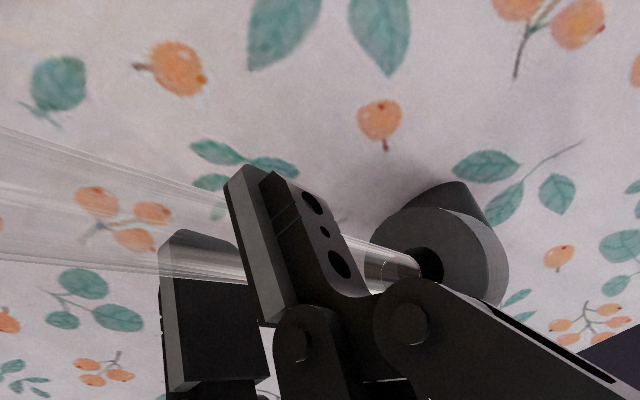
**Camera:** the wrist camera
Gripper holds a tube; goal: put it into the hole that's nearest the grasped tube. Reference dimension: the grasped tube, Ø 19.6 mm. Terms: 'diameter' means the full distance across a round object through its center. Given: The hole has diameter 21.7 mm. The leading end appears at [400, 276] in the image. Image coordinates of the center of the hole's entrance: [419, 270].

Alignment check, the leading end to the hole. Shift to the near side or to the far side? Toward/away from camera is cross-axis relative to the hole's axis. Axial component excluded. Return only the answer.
Near side
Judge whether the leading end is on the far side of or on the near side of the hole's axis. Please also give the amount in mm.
5.6 mm to the far side
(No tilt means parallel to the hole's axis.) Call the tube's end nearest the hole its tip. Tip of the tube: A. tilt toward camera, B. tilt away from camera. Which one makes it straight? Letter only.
A
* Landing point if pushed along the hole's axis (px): [408, 275]
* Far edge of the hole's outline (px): [397, 273]
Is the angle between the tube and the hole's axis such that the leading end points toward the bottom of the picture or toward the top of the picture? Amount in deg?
8° down
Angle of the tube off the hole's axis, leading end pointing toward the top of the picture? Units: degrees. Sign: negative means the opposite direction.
-8
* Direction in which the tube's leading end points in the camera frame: [0.58, 0.24, 0.78]
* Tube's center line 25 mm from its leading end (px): [372, 270]
